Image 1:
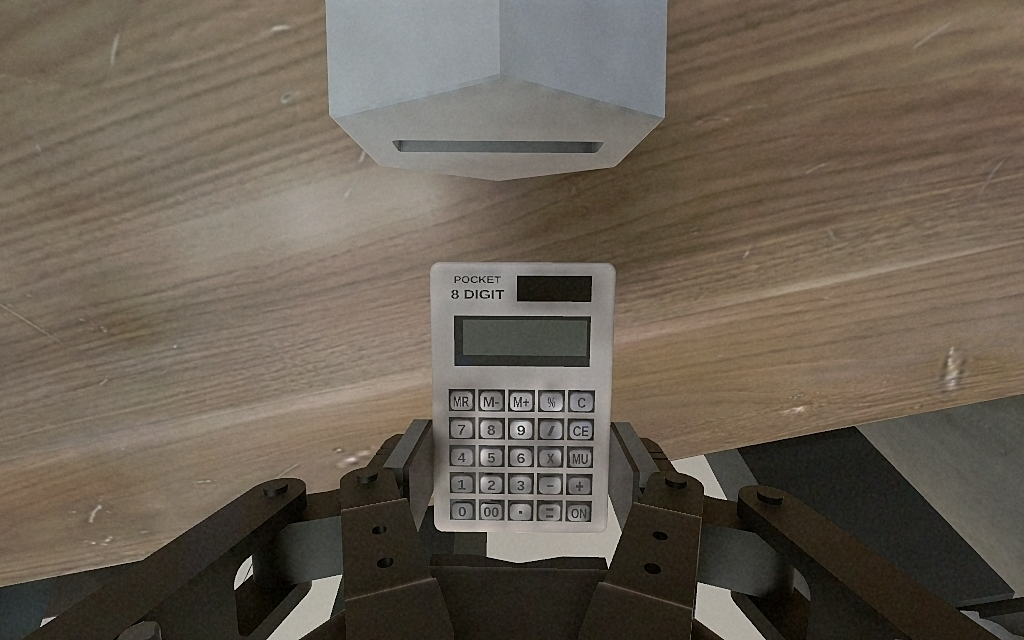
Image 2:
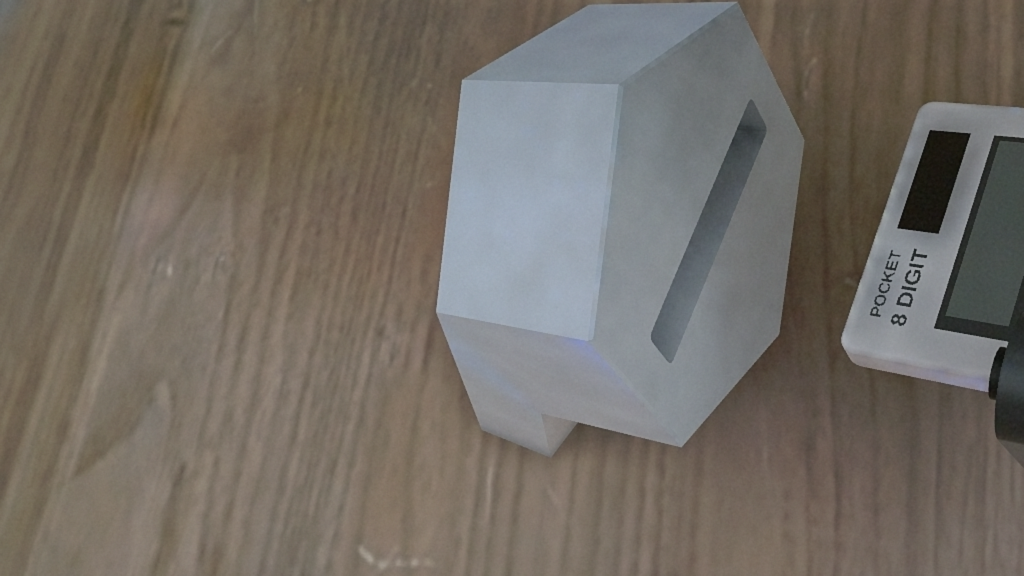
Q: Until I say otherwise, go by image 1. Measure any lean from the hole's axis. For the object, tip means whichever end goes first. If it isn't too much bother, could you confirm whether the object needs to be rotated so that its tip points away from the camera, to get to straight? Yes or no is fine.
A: Yes
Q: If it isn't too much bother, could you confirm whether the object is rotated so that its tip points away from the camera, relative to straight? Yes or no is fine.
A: No
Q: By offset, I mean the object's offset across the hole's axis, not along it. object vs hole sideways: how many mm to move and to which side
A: 7.0 mm, left
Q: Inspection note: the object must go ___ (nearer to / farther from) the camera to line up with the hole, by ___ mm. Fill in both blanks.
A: Nearer to, 5.6 mm
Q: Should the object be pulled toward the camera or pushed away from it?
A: pulled
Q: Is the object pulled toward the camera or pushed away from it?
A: pushed
